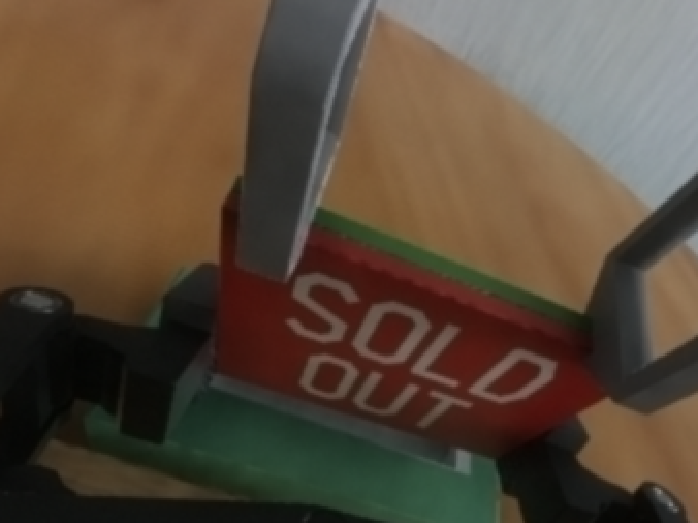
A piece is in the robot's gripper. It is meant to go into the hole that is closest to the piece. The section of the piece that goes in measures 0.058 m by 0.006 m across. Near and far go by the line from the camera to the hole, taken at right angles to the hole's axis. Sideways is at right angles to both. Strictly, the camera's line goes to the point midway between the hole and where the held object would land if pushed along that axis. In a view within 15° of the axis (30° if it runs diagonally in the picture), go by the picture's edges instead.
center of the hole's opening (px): [335, 414]
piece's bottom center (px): [367, 406]
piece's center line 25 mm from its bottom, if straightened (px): [421, 329]
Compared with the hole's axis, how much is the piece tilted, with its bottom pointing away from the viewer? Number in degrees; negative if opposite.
9
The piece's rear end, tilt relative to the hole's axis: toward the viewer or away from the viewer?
toward
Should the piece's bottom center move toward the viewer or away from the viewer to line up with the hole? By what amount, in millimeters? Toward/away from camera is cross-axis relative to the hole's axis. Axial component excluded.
0 mm
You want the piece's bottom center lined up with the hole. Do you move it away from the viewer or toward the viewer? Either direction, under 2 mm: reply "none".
none
